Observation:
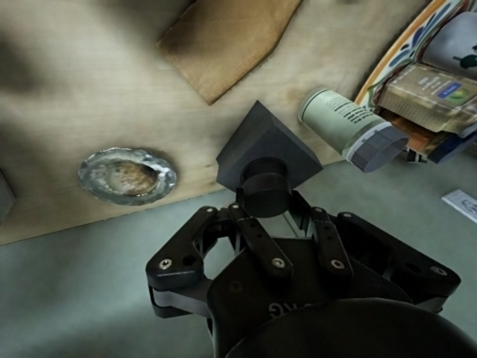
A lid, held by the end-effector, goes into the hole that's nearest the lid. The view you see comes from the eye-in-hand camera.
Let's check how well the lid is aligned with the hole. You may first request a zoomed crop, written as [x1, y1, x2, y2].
[220, 130, 320, 230]
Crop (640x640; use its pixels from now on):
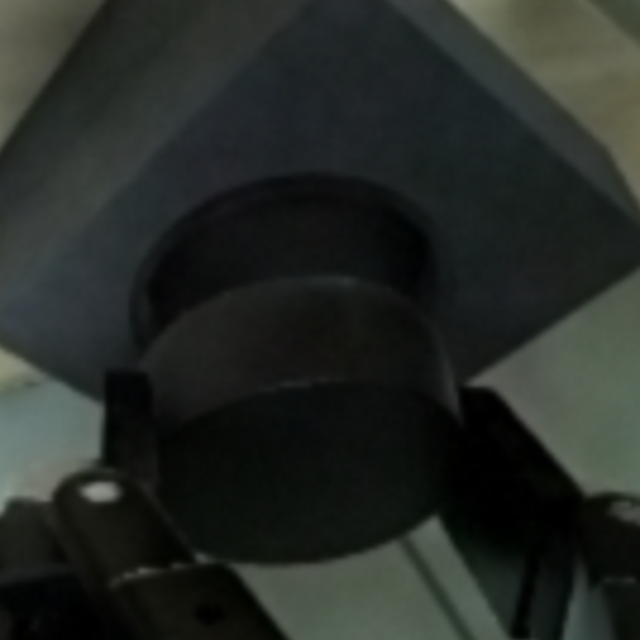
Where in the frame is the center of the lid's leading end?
(286, 382)
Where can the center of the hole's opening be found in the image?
(290, 308)
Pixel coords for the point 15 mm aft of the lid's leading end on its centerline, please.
(299, 459)
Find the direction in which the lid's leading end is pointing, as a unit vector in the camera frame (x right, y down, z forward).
[-0.03, -0.73, 0.68]
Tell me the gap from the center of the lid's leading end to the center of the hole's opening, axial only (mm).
18.3
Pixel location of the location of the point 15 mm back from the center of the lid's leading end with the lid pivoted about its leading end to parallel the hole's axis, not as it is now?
(296, 453)
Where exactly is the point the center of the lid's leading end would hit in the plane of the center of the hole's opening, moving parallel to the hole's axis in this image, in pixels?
(276, 307)
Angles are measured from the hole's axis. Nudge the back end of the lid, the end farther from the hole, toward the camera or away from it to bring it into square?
Toward the camera
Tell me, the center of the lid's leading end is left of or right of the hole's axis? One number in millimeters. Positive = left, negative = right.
2.3
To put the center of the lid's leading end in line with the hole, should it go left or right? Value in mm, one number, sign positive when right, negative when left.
2.3
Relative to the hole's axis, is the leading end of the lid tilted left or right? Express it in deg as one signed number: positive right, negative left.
-1
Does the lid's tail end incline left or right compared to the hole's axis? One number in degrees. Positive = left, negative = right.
-1
